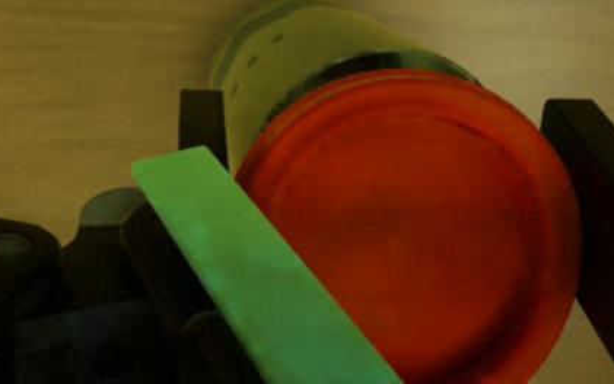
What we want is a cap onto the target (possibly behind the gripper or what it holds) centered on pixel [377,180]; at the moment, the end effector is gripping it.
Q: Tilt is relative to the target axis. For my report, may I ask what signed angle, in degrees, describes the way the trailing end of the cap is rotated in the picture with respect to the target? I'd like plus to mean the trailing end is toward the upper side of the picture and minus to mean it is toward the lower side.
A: +16°
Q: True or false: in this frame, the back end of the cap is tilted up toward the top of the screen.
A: True
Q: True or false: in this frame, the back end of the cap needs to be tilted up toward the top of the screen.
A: False
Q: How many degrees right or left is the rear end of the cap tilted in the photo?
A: 4° left.
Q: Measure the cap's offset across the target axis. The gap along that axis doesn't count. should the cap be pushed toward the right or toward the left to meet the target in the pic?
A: toward the right
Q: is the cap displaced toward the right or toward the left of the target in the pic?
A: toward the left
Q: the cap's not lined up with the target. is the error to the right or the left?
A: to the left
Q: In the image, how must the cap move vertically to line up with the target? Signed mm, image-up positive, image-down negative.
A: +1.3 mm
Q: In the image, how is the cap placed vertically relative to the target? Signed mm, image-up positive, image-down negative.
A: -1.3 mm
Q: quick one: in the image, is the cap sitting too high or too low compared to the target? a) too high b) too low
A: b
